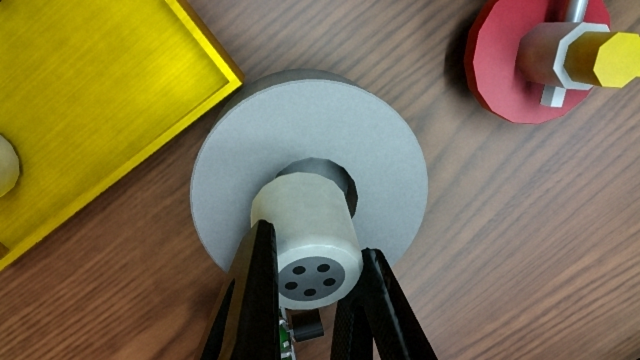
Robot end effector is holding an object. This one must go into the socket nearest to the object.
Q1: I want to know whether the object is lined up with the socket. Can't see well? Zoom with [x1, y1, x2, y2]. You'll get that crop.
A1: [210, 130, 440, 360]
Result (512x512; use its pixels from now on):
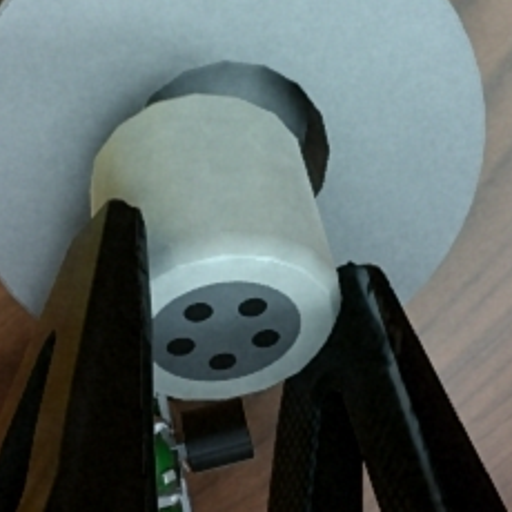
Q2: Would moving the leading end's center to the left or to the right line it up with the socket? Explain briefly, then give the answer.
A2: Leading end at (196, 167), socket at (229, 158)
Gap along the axis ≈ 11.0 mm
Pushed straight in, it lands at (191, 139)
Its miss has a component of 32.8 px to the left
Scale that way ≈ 6.38 px/mm
Offset = 32.8 / 6.38 = 5.1 mm
Answer: right
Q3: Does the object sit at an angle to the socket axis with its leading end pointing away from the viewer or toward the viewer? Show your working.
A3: If it were straight, the object would be seen about 24° from end-on
It's seen about 43° from end-on
Its rear end leans 43 - 24 = 19° away from the viewer, so its leading end points toward the viewer
Answer: toward
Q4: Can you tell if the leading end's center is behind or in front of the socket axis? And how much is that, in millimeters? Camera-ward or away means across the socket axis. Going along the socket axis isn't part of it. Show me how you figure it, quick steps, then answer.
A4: Leading end at (196, 167), socket at (229, 158)
Gap along the axis ≈ 11.0 mm
Pushed straight in, it lands at (191, 139)
Its miss has a component of 27.2 px toward the viewer
Scale that way ≈ 5.88 px/mm
Offset = 27.2 / 5.88 = 4.6 mm
Answer: in front, 4.6 mm
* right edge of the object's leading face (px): (294, 146)
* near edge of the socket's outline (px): (208, 62)
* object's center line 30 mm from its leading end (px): (224, 333)
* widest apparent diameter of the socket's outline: 205 px
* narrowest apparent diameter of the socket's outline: 185 px
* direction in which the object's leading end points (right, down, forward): [-0.15, -0.63, 0.77]
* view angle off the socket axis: 23°
